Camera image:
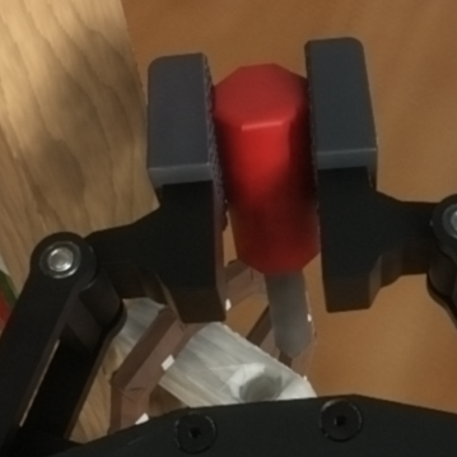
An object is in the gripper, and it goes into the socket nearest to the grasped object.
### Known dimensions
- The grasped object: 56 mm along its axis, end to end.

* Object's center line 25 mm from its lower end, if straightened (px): (281, 261)
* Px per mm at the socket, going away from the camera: 4.6
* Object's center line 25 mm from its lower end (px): (280, 252)
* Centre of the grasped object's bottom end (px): (294, 352)
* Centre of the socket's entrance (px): (256, 385)
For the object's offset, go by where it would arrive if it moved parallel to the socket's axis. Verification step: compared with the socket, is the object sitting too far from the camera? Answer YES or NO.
NO
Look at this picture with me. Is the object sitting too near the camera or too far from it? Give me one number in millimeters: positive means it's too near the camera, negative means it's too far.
+4 mm
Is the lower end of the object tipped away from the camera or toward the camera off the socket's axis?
Toward
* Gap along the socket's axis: 15 mm
